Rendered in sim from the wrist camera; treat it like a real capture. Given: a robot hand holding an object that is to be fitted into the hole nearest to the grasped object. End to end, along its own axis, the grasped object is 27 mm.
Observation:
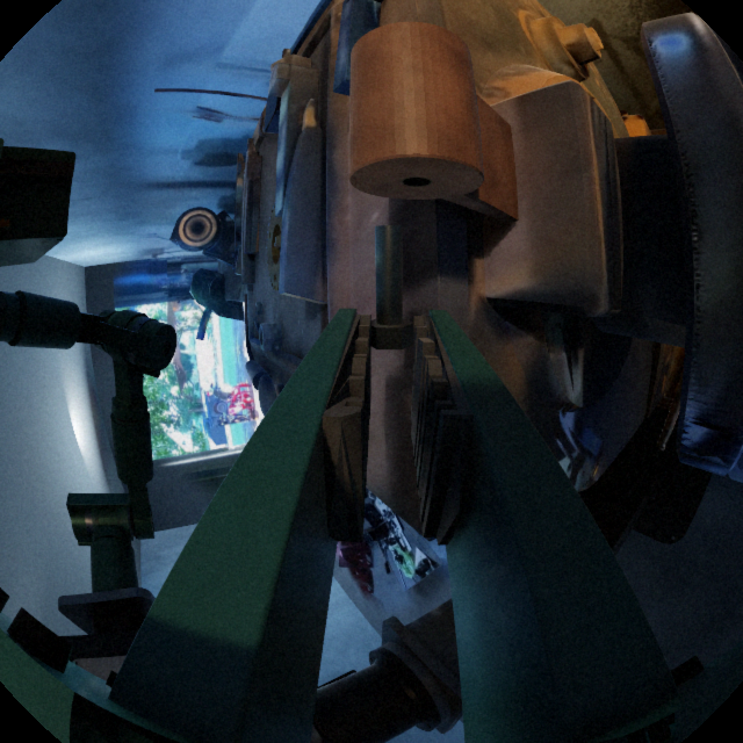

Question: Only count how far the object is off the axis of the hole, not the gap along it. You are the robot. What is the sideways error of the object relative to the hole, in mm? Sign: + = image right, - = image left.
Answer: -6.5 mm

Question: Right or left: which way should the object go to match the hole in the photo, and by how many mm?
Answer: Right, 6.5 mm

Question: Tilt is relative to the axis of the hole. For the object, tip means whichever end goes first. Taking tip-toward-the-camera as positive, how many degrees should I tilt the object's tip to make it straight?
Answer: -9 degrees

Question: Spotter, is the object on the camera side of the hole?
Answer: Yes
